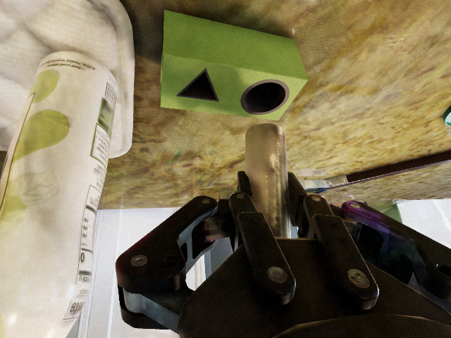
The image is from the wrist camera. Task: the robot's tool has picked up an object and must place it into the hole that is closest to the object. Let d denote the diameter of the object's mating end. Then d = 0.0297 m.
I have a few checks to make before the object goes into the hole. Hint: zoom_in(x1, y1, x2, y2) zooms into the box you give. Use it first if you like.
zoom_in(150, 50, 390, 290)
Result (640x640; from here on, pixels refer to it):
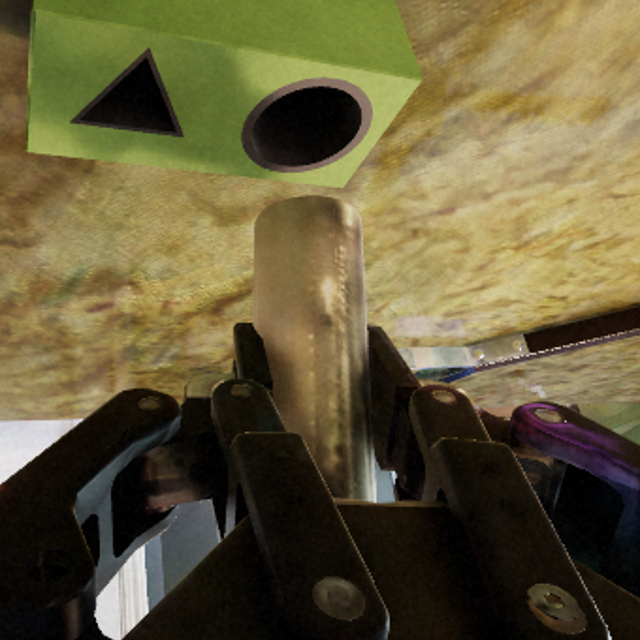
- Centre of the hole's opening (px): [306, 129]
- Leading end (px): [307, 222]
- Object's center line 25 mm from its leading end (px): [308, 304]
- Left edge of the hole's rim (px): [252, 144]
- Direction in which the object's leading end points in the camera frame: [0.04, -0.93, 0.37]
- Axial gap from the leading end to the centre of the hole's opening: 23.0 mm
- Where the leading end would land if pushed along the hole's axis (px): [293, 160]
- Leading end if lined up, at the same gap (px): [321, 194]
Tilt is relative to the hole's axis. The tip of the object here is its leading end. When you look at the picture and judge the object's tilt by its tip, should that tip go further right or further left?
The tip should go further left.
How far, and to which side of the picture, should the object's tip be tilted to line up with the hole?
9.4° to the left
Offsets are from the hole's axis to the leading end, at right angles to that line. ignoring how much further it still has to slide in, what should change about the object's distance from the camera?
make it closer
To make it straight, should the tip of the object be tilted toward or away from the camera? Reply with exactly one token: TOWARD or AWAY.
AWAY
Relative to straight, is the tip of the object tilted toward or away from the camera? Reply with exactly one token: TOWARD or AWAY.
TOWARD
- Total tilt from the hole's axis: 9.9°
